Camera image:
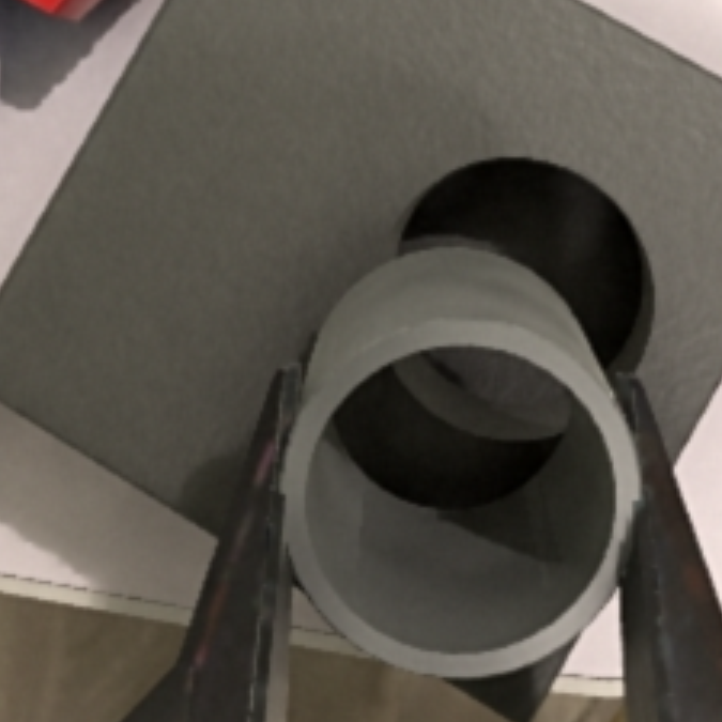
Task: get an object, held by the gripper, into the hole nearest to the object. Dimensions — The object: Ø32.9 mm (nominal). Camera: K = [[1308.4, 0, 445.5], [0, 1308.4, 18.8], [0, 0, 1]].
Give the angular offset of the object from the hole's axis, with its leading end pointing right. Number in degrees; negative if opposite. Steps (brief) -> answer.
Leading end at (451,388)
30 mm back along its center line: (459,487)
If it were straight, that would be at (426,456)
The difference has a component of 33.6 px right
At about 10.77 px/mm, that's 33.6 / 10.77 = 3.1 mm
Its back end leans asin(3.1 / 30) = 6° that way, so its leading end points left
Answer: -6
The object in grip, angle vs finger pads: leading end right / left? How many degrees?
0°
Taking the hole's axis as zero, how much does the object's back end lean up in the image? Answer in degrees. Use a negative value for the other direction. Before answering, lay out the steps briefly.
Leading end at (451,388)
30 mm back along its center line: (459,487)
If it were straight, that would be at (426,456)
The difference has a component of 31.1 px down in the image
At about 11.05 px/mm, that's 31.1 / 11.05 = 2.8 mm
Its back end leans asin(2.8 / 30) = 5° that way, so its leading end points up in the image
Answer: -5
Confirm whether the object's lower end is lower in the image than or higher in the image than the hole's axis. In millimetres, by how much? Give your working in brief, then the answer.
Leading end at (451,388), hole at (513,297)
Gap along the axis ≈ 5.8 mm
Pushed straight in, it lands at (454,378)
Its miss has a component of 81.9 px down in the image
Scale that way ≈ 8.47 px/mm
Offset = 81.9 / 8.47 = 9.7 mm
Answer: 9.7 mm lower
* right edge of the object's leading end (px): (593,386)
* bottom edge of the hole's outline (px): (513,441)
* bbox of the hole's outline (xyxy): [374, 157, 654, 440]
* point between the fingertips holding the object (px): (457,373)
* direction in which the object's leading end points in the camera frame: [-0.02, -0.02, 1.00]
